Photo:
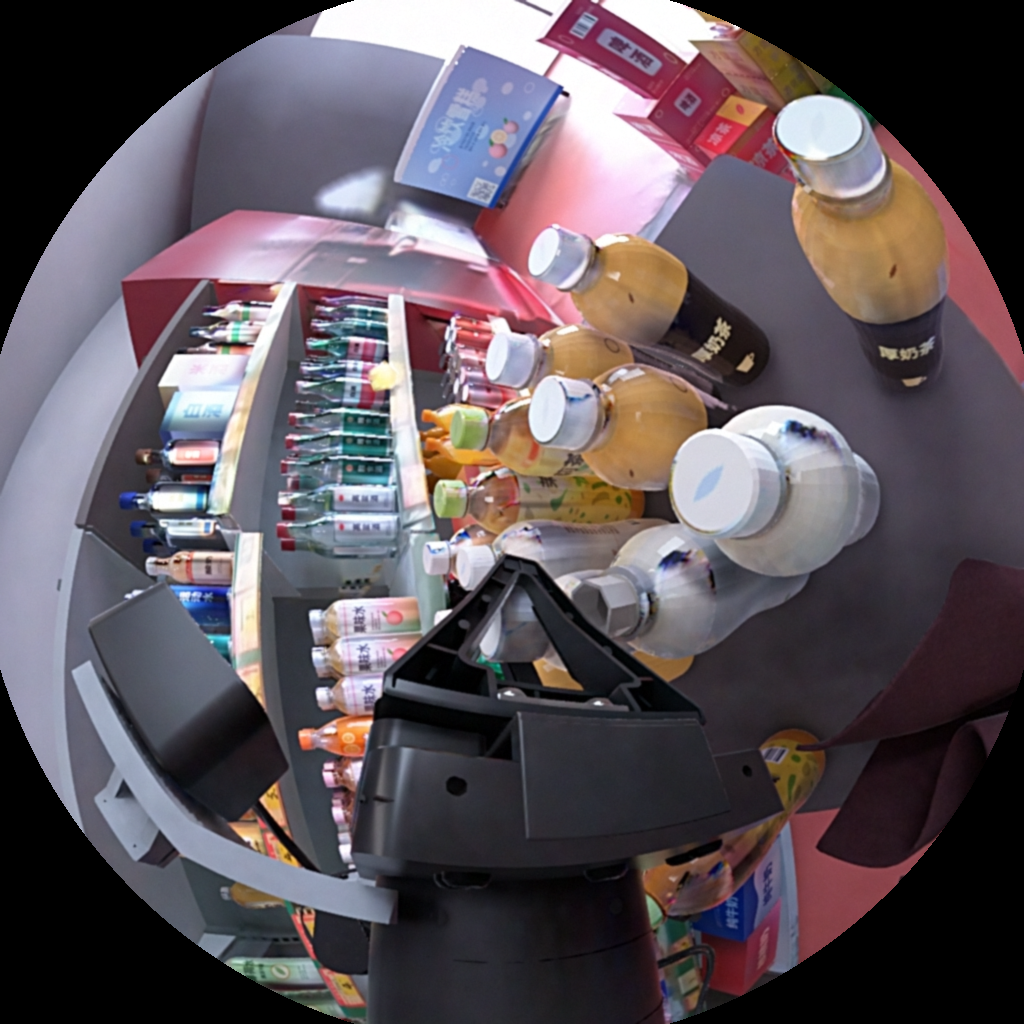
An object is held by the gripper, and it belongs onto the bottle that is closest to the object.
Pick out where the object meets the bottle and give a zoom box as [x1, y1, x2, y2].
[470, 520, 650, 700]
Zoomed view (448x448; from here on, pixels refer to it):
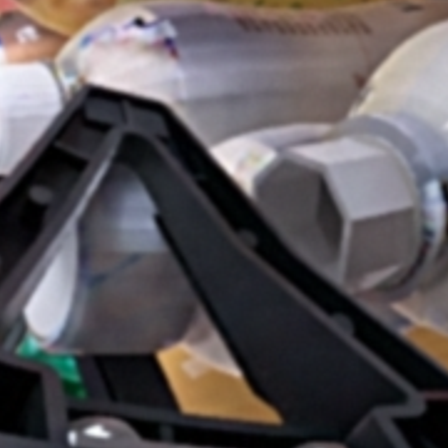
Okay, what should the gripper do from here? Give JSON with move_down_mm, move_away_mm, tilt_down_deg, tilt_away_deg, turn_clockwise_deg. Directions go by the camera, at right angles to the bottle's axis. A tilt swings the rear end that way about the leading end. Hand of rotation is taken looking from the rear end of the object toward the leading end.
{"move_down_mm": 0.2, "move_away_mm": -3.9, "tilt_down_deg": 9, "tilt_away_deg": -6, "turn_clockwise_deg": 0}
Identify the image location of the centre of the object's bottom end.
(160, 248)
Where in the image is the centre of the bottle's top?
(295, 226)
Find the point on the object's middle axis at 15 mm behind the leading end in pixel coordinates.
(64, 247)
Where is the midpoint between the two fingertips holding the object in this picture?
(78, 193)
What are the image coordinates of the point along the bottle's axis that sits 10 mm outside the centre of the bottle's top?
(246, 235)
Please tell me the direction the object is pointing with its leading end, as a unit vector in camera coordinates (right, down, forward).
[0.93, 0.12, 0.36]
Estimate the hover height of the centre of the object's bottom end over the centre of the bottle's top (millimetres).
23.2 mm
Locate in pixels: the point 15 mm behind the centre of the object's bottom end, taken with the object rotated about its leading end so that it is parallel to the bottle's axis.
(70, 262)
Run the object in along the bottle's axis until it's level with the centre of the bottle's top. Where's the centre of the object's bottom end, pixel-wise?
(280, 227)
